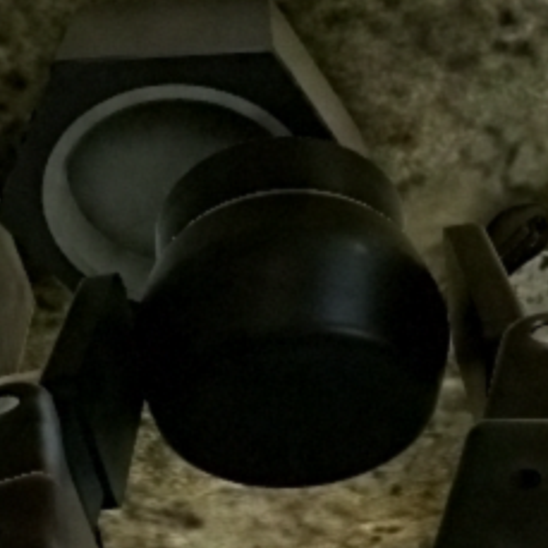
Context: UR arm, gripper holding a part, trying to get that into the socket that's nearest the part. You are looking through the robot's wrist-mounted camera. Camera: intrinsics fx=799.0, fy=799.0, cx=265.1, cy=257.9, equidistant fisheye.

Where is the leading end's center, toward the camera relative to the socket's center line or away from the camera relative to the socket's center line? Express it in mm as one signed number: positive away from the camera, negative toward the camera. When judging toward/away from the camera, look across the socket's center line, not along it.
0.7
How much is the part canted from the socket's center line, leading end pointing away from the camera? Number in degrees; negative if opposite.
-4
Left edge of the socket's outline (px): (56, 208)
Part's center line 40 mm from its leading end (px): (297, 411)
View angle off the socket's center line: 37°
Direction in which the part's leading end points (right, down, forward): [-0.05, -0.69, 0.72]
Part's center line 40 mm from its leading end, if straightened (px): (294, 402)
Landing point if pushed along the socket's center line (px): (279, 211)
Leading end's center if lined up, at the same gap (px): (177, 234)
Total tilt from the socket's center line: 4°
